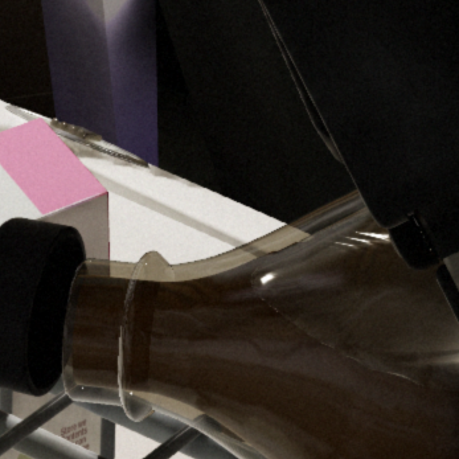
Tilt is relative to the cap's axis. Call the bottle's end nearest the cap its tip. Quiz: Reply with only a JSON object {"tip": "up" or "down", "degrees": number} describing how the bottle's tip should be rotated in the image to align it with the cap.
{"tip": "up", "degrees": 6}
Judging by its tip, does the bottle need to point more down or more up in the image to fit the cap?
up
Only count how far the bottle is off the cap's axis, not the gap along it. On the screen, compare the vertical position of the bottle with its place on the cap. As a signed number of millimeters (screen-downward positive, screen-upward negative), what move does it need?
-2.1 mm
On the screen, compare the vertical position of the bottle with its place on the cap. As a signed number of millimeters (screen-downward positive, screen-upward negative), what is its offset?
+2.1 mm
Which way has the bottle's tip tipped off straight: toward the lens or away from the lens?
Toward the lens, by 7°.
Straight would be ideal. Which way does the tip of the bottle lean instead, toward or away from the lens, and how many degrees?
Toward the lens, 7°
